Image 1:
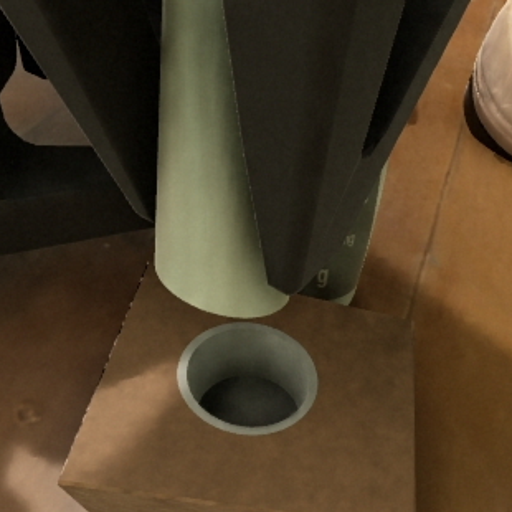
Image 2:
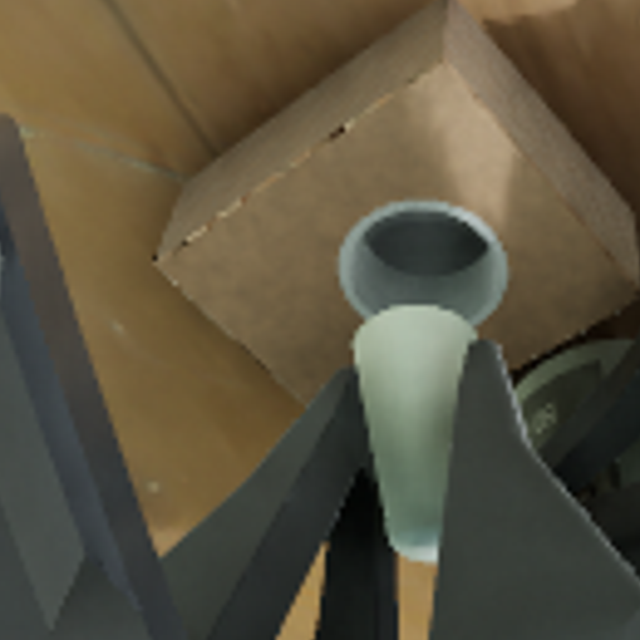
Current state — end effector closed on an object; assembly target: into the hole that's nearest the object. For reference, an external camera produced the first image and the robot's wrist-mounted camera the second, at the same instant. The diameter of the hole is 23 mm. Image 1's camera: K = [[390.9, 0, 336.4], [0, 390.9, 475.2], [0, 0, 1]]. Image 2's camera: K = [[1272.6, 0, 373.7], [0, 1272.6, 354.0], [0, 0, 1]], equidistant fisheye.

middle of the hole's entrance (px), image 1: x=250, y=375
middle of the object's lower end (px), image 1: x=225, y=278
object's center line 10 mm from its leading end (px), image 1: x=233, y=195
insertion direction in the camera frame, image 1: [-0.21, 0.40, 0.89]
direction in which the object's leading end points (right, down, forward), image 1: [-0.30, 0.57, 0.77]
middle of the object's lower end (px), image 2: x=415, y=344
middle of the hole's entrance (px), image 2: x=422, y=272
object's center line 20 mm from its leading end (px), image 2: x=417, y=465
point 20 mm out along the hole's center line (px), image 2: x=415, y=352
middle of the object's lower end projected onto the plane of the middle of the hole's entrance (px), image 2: x=424, y=249
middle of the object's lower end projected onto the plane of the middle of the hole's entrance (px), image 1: x=231, y=385
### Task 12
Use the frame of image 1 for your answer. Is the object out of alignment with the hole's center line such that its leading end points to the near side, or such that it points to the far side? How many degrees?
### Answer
11 degrees to the near side
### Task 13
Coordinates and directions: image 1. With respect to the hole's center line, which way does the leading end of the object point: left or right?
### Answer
left
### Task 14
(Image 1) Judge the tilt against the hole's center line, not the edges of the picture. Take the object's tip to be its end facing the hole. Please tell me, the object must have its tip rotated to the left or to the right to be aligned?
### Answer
To the right.
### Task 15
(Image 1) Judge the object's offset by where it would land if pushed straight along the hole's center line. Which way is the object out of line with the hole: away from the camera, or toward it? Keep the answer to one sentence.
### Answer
It is out of line toward the camera.
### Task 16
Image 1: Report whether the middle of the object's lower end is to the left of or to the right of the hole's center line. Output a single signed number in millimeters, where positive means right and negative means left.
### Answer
-3.5
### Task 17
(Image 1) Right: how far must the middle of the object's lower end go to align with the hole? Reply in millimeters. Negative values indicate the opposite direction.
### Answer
3.5
